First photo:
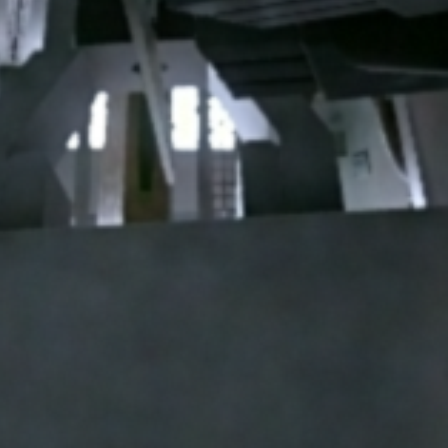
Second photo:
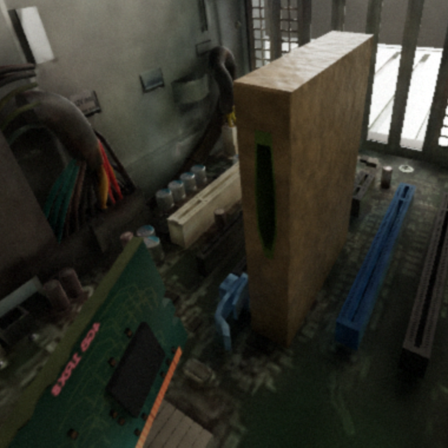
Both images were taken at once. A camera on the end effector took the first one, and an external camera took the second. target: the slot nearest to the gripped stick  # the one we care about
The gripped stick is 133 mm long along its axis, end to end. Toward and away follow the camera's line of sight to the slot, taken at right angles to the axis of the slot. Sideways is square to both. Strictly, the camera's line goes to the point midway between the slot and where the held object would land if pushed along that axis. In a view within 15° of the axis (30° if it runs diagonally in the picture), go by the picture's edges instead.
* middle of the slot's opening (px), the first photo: (146, 136)
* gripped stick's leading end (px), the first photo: (171, 125)
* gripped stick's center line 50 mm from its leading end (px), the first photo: (157, 48)
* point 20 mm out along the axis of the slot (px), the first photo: (160, 124)
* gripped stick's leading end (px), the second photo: (165, 294)
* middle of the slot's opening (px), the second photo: (265, 202)
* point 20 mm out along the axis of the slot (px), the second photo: (215, 255)
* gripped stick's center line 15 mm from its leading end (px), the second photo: (116, 389)
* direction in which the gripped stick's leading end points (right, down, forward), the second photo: [0.23, -0.62, 0.75]
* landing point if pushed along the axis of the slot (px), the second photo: (263, 192)
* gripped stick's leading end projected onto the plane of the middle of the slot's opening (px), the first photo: (147, 145)

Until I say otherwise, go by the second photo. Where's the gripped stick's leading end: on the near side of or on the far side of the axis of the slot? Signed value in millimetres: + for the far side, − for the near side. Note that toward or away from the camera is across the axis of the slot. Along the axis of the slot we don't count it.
-2.1

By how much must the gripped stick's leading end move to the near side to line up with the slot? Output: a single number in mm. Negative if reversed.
-2.1

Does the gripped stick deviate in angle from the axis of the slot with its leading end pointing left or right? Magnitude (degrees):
left, 17°

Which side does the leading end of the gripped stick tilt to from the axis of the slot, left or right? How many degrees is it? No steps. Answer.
left, 17°
